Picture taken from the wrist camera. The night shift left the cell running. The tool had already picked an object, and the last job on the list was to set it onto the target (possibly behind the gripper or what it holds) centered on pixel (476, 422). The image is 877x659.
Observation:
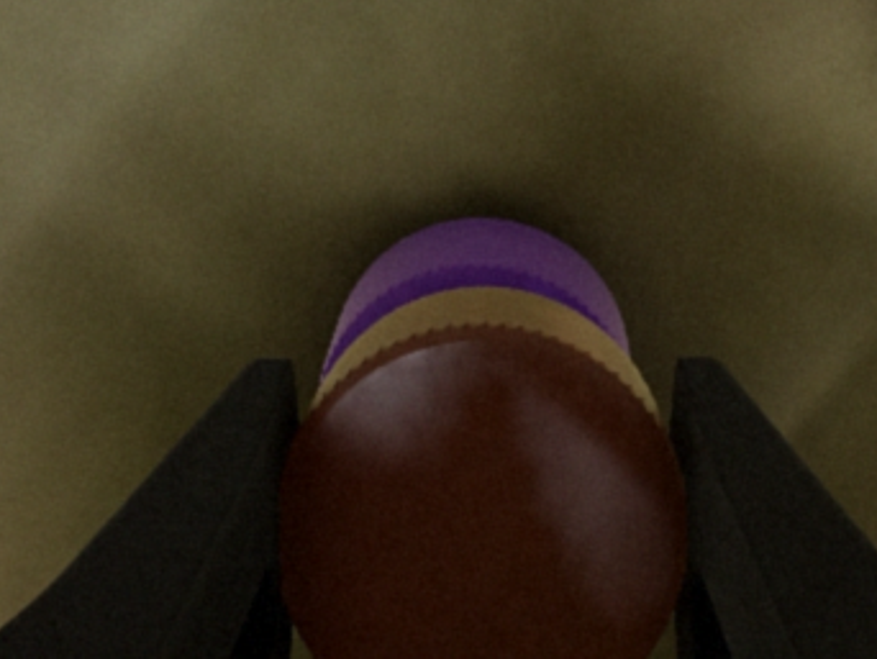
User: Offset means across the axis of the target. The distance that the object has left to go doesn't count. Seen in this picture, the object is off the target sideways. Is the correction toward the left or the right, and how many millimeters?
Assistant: Toward the left, 1 mm

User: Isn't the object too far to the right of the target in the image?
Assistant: Yes

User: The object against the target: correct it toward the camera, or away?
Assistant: away

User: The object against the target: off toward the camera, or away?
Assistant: toward the camera

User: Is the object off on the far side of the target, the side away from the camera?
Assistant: No

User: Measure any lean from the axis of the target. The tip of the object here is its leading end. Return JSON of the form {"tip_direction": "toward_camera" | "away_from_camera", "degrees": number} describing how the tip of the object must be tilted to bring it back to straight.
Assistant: {"tip_direction": "toward_camera", "degrees": 10}

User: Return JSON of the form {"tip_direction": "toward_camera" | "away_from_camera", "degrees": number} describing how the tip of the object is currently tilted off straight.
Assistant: {"tip_direction": "away_from_camera", "degrees": 10}

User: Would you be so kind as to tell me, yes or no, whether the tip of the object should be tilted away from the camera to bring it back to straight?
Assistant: No
